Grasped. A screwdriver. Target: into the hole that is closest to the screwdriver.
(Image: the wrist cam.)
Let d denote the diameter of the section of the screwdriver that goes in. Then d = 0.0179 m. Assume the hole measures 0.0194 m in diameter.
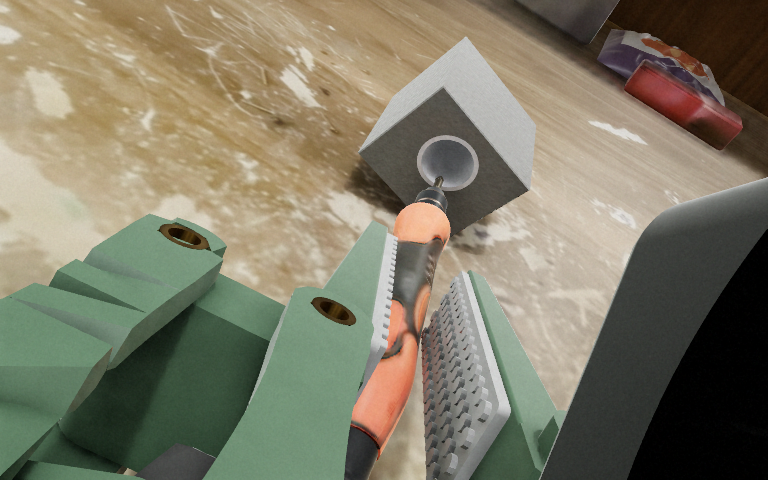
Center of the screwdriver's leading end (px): (440, 176)
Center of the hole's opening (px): (447, 164)
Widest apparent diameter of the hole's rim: 53 px
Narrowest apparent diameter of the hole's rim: 47 px
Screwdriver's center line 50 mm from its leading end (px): (411, 258)
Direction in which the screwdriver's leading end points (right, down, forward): [0.25, -0.58, 0.78]
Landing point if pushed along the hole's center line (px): (442, 172)

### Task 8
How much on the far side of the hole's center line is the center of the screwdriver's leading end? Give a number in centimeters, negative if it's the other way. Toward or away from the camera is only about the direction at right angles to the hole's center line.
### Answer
0.41

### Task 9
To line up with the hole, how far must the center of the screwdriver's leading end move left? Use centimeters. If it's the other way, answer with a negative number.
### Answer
-0.08

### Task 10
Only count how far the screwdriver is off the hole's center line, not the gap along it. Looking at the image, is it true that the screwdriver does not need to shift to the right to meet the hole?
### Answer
No

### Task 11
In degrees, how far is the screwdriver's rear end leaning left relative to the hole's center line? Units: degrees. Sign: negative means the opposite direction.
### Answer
0

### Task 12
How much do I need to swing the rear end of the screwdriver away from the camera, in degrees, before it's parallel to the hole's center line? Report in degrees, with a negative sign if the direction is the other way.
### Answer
-1

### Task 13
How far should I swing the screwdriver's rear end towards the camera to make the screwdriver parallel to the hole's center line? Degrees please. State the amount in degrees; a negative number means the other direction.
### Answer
1
